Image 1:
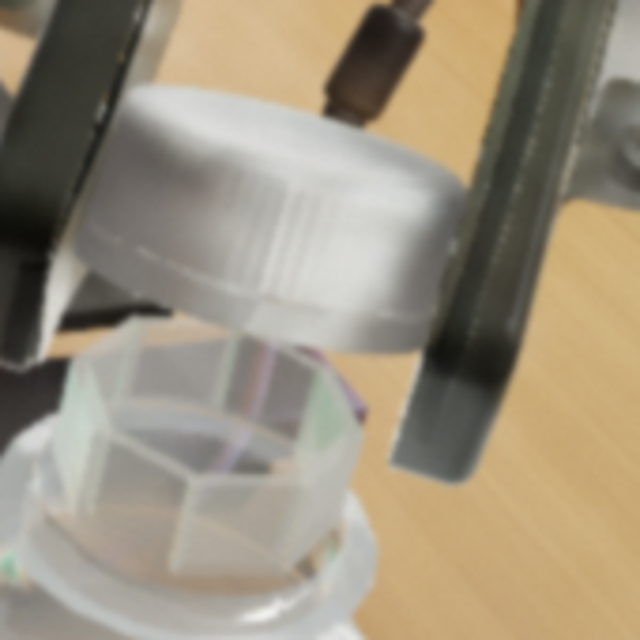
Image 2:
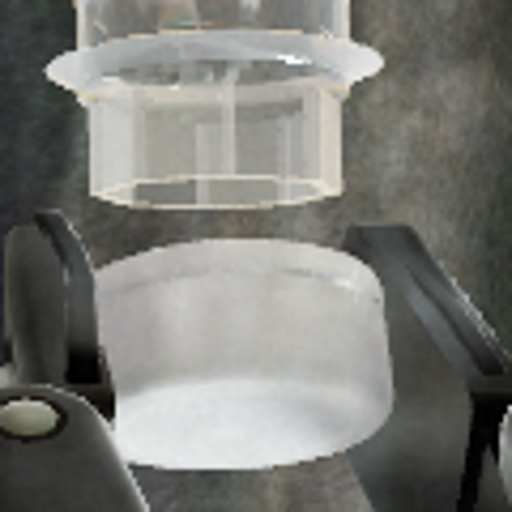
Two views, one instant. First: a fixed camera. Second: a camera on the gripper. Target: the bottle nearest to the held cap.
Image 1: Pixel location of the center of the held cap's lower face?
[251, 288]
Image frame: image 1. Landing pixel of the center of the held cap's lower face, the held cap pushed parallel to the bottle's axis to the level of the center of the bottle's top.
[223, 396]
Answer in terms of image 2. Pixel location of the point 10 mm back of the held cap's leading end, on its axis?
[231, 404]
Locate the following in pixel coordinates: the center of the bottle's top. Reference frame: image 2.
[216, 193]
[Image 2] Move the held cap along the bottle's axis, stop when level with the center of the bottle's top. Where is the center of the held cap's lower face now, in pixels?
[220, 193]
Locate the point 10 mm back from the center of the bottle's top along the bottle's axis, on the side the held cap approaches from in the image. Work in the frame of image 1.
[247, 289]
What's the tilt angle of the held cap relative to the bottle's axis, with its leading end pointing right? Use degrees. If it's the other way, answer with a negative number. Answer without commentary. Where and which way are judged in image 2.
-2.9
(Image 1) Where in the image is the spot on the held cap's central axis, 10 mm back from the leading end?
[286, 162]
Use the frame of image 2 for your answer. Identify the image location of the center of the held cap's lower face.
[222, 301]
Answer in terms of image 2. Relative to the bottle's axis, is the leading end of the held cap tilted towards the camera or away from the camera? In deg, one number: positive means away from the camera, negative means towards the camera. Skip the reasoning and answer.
+17.4
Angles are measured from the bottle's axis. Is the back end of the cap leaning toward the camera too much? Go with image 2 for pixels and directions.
Yes
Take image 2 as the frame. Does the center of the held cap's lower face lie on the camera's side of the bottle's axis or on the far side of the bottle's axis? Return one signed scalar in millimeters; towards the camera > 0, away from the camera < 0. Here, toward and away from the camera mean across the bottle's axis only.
+0.3
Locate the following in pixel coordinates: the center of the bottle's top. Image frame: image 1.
[219, 397]
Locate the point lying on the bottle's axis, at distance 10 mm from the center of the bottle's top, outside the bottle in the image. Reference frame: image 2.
[219, 300]
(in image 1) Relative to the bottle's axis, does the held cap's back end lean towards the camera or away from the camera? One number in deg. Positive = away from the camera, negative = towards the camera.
+17.6
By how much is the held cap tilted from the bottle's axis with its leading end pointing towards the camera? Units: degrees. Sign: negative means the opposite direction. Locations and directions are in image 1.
+17.6
